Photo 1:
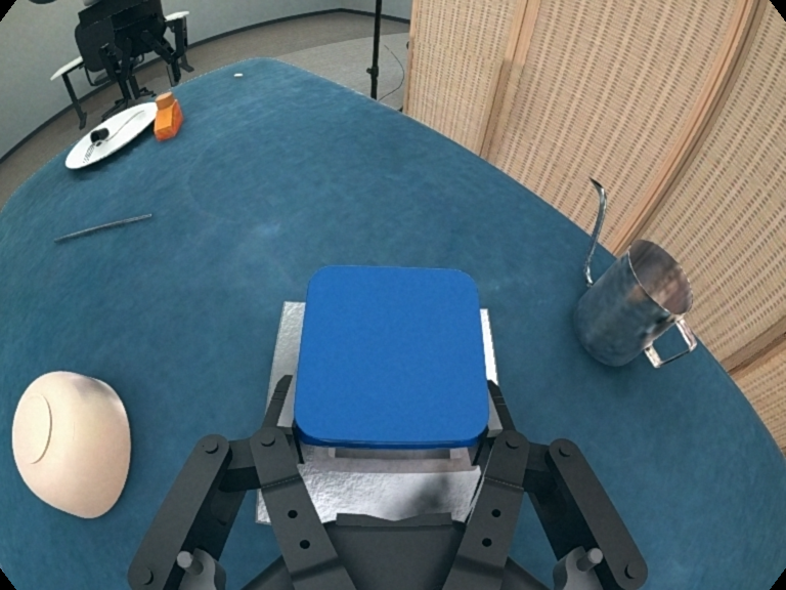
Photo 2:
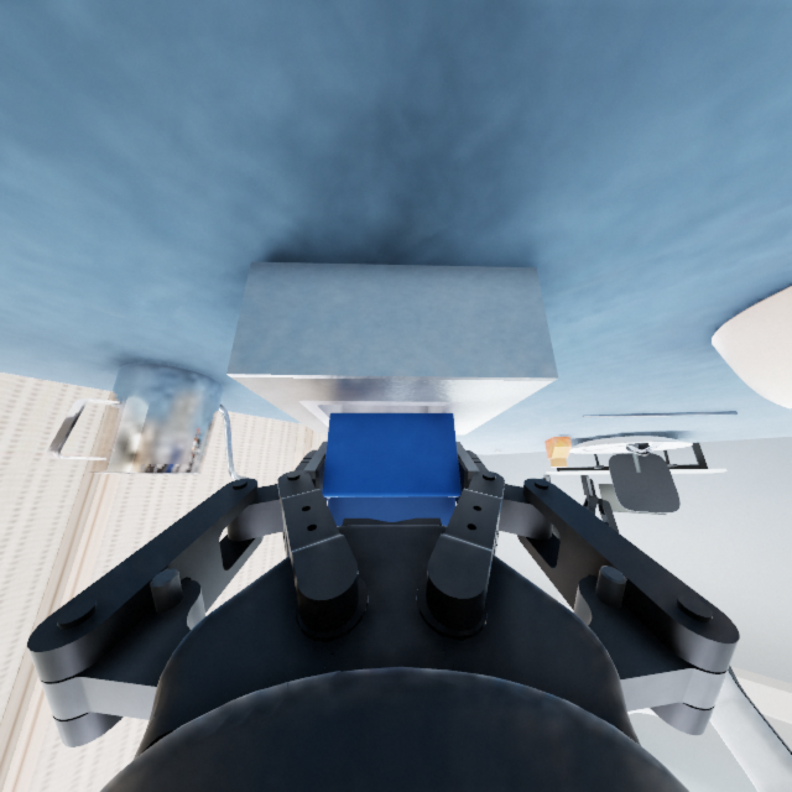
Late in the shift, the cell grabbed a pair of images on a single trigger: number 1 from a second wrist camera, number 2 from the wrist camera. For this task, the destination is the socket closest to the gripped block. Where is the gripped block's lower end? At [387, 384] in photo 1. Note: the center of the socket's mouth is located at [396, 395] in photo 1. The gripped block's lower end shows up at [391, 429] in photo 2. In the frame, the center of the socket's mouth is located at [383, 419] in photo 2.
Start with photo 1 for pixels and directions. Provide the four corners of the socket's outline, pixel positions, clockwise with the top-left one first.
[337, 335], [455, 338], [463, 457], [328, 456]
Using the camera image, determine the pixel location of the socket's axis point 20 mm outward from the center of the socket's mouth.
[400, 383]
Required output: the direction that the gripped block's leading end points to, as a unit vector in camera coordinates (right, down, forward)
[-0.05, 0.47, 0.88]
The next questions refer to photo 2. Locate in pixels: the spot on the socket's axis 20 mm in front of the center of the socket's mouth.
[382, 453]
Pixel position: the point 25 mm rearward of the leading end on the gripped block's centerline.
[391, 472]
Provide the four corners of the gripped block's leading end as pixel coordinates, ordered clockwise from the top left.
[328, 412], [454, 412], [434, 441], [347, 442]
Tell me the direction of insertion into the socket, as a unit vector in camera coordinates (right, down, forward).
[0.00, -0.95, 0.31]
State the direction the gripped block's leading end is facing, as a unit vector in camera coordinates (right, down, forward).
[-0.01, -0.92, 0.40]
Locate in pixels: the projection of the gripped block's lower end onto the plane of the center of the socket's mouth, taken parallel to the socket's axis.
[391, 421]
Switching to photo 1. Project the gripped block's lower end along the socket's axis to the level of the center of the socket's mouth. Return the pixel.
[386, 388]
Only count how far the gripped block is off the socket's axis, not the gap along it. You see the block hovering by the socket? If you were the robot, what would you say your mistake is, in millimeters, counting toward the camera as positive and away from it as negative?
-2.8 mm
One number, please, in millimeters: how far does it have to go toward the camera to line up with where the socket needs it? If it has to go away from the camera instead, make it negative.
+2.8 mm
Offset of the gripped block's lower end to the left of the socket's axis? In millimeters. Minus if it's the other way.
5.6
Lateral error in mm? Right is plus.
-5.6 mm
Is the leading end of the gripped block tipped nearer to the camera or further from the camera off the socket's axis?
Further
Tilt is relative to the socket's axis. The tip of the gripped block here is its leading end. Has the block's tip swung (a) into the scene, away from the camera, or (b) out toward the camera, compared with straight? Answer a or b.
a
